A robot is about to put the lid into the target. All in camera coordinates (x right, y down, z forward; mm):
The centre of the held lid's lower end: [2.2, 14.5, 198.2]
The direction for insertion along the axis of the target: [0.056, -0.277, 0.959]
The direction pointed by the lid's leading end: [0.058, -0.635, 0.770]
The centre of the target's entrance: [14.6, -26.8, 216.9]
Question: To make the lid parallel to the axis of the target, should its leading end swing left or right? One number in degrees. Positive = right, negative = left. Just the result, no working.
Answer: -0.3
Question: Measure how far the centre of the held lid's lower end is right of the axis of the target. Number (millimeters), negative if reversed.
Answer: -10.7
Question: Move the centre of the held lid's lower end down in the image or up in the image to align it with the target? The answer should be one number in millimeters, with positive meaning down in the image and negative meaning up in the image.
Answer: -34.5
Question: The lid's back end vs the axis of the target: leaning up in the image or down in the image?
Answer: Down
